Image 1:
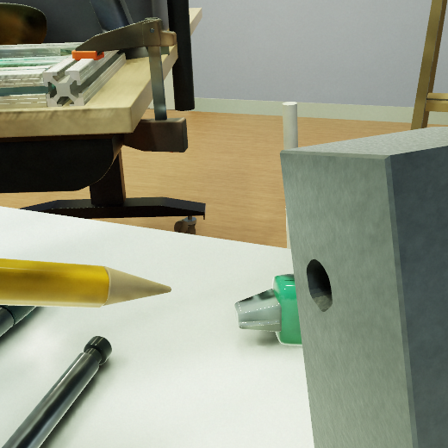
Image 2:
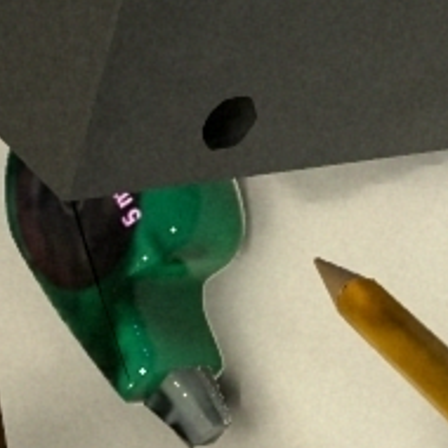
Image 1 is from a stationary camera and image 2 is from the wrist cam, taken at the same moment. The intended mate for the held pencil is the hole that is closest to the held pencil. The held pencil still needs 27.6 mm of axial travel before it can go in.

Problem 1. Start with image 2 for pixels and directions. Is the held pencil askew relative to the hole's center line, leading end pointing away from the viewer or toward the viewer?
away
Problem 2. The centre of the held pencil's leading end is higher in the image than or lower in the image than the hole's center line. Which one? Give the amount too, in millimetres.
lower, 6 mm
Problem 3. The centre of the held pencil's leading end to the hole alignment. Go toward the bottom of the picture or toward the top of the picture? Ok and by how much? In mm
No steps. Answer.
up, 6 mm
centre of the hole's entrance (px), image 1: [318, 285]
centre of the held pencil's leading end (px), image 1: [171, 289]
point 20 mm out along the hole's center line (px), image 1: [220, 307]
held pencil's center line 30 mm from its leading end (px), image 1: [7, 281]
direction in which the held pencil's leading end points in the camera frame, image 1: [0.85, 0.14, 0.51]
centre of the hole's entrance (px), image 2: [230, 123]
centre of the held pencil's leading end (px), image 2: [315, 259]
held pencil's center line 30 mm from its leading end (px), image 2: [413, 350]
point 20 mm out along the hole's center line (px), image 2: [312, 200]
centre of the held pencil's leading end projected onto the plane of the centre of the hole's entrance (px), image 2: [201, 151]
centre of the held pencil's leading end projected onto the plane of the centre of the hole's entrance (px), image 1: [305, 261]
